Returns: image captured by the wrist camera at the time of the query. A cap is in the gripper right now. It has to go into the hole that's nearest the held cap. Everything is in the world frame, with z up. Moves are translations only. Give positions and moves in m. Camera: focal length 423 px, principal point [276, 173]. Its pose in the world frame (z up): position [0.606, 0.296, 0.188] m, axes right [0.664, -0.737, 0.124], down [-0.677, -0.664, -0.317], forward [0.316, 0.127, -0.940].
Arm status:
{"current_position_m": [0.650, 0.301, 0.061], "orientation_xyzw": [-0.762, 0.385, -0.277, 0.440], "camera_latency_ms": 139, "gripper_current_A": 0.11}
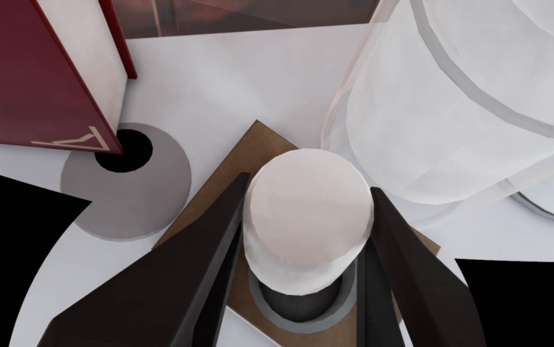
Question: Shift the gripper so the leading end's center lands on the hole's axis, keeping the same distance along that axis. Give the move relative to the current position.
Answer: [-0.002, -0.010, 0.000]
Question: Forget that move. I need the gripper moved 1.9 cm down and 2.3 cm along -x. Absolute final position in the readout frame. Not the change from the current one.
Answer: [0.627, 0.301, 0.042]
